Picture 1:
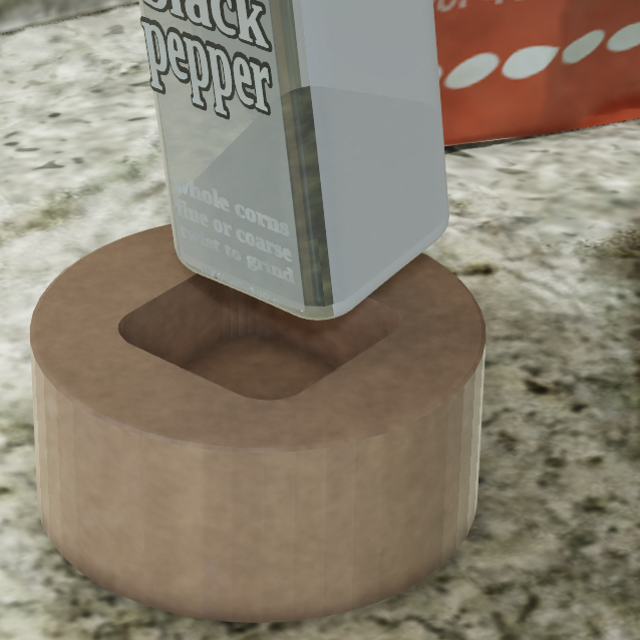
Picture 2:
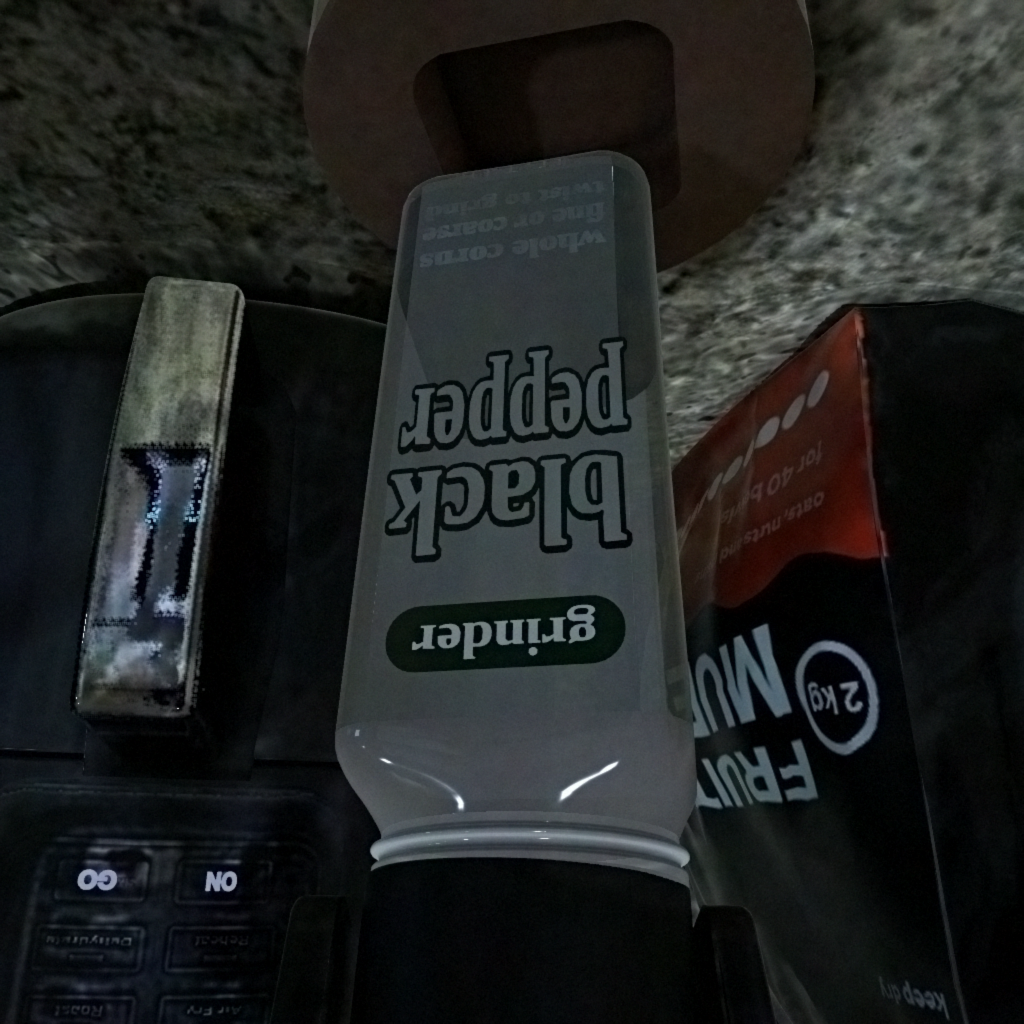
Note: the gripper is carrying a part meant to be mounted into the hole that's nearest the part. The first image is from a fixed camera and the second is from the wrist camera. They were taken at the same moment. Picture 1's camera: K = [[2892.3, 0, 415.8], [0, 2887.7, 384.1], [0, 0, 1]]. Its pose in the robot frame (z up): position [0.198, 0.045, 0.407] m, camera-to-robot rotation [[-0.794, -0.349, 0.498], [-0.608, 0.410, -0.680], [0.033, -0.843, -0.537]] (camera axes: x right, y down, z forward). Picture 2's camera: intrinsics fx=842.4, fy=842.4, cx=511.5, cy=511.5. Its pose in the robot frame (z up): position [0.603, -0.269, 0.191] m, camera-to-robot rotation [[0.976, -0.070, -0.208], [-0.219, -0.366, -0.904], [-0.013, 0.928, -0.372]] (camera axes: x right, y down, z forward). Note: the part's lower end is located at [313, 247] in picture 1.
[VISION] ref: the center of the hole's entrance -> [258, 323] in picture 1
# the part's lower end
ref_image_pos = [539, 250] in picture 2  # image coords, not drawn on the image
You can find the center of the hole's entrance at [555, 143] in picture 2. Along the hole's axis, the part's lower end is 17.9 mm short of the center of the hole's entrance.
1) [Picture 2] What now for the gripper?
Tilt the part's tail end 9° away from the viewer, pivoting on its leading end. Move the part 3.7 mm to the right and 13.7 mm toward the viewer. Then guide it straight in.
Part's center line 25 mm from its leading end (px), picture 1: [303, 160]
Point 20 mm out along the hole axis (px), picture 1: [259, 251]
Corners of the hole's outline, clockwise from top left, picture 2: [398, 62], [673, 9], [683, 209], [469, 240]
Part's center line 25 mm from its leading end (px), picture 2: [538, 332]
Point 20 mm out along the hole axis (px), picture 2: [555, 215]
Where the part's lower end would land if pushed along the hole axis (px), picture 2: [539, 188]
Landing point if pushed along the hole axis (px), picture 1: [312, 311]

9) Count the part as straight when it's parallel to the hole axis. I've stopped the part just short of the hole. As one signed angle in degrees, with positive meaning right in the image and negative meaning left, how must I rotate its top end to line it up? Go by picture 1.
6°

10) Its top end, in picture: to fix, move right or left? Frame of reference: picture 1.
right
